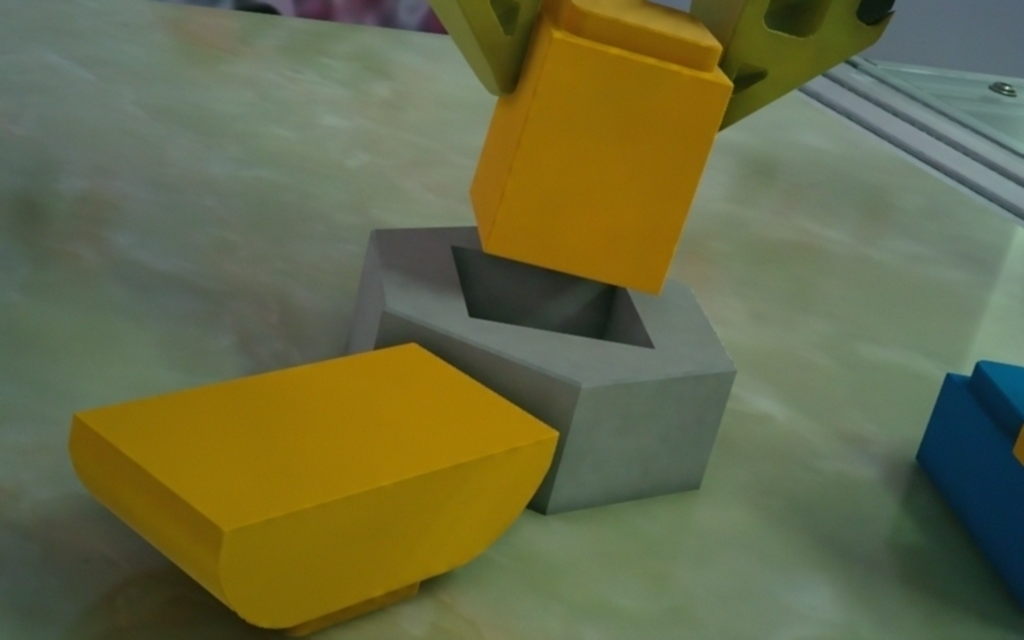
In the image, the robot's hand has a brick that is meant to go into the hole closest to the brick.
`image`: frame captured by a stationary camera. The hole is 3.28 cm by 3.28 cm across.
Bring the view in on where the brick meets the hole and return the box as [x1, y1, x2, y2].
[300, 0, 900, 600]
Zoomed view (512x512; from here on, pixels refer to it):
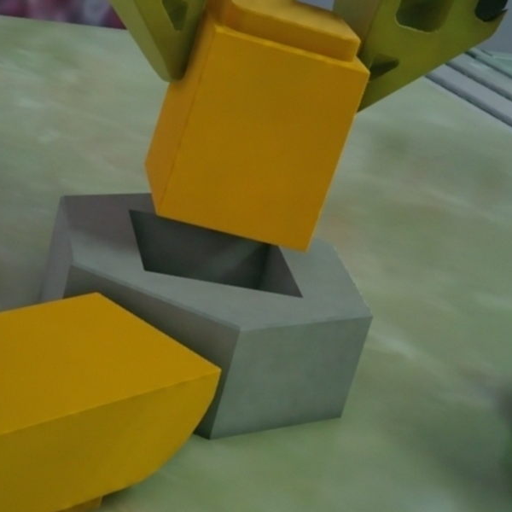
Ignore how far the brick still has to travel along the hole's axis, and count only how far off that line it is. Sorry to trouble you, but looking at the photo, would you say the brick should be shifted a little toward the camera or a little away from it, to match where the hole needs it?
toward
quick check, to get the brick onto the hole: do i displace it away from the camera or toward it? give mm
toward the camera, 5.0 mm
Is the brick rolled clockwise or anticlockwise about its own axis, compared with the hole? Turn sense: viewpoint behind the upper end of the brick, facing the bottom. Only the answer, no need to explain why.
Clockwise
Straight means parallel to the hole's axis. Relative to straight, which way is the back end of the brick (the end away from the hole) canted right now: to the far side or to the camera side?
Far side
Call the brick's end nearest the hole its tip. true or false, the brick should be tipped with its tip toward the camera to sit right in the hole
false
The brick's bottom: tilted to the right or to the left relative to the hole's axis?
Left
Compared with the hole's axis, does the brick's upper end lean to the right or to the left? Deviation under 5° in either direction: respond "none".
none
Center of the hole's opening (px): [212, 251]
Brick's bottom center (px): [222, 207]
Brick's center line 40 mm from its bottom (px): [282, 24]
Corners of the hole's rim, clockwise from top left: [128, 209], [273, 235], [303, 298], [144, 270]
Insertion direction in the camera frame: [-0.24, 0.90, 0.37]
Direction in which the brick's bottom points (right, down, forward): [-0.29, 0.89, 0.34]
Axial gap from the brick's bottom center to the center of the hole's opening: 8.3 mm
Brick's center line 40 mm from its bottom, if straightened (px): [272, 22]
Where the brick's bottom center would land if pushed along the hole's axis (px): [212, 243]
